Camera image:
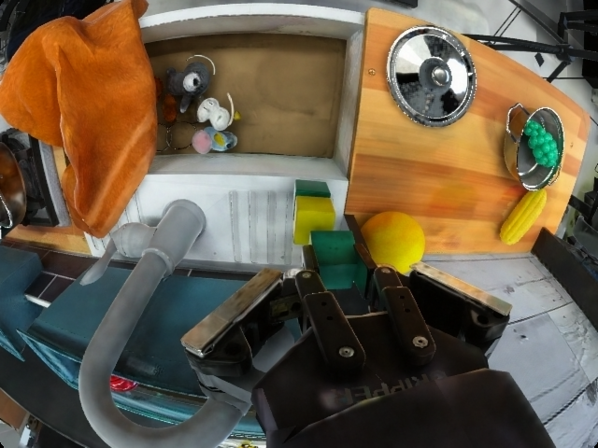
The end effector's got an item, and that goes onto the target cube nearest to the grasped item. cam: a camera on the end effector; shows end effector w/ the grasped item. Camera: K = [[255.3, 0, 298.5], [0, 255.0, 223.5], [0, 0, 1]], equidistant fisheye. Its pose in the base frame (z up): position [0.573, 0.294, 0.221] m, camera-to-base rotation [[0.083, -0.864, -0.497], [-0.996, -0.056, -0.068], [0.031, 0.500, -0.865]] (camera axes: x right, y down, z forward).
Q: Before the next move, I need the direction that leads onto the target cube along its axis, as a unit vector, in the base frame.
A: [0.00, 0.00, -1.00]
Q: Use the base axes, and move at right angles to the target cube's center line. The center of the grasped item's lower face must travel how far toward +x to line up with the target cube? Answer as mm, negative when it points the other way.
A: 4.2
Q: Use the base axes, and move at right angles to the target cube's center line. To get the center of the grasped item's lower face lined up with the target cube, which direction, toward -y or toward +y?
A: +y
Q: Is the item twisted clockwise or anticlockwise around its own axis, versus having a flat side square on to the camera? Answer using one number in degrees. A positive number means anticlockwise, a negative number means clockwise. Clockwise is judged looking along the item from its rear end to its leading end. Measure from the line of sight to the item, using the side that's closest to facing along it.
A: -14
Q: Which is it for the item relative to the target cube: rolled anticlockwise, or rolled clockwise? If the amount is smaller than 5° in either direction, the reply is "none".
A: none
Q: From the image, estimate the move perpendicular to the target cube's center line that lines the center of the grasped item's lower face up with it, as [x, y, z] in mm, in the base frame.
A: [4.2, 9.9, 0.0]
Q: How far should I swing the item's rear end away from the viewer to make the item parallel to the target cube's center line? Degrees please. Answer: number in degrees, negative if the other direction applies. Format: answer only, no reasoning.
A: -14
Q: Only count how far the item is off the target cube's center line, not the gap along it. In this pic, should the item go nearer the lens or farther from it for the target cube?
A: Nearer
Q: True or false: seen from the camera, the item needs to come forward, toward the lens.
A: True
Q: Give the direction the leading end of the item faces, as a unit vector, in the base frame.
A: [0.24, 0.04, -0.97]
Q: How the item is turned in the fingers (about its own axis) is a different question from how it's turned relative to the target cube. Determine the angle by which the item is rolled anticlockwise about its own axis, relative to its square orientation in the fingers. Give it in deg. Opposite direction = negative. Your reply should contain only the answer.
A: -2
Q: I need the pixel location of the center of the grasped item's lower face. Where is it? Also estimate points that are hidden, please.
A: [328, 244]
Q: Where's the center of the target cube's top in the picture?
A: [314, 230]
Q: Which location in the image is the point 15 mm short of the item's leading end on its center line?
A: [331, 260]
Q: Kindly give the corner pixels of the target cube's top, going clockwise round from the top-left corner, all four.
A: [296, 211], [336, 213], [330, 246], [293, 245]
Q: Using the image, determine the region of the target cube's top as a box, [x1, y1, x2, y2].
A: [293, 211, 336, 246]
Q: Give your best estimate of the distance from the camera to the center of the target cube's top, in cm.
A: 19.1 cm
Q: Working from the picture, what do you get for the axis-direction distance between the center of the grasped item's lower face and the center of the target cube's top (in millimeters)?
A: 12.1
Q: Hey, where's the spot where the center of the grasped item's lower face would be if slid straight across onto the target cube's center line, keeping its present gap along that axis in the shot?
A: [315, 238]
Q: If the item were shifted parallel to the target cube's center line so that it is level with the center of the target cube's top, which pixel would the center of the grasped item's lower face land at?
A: [326, 235]
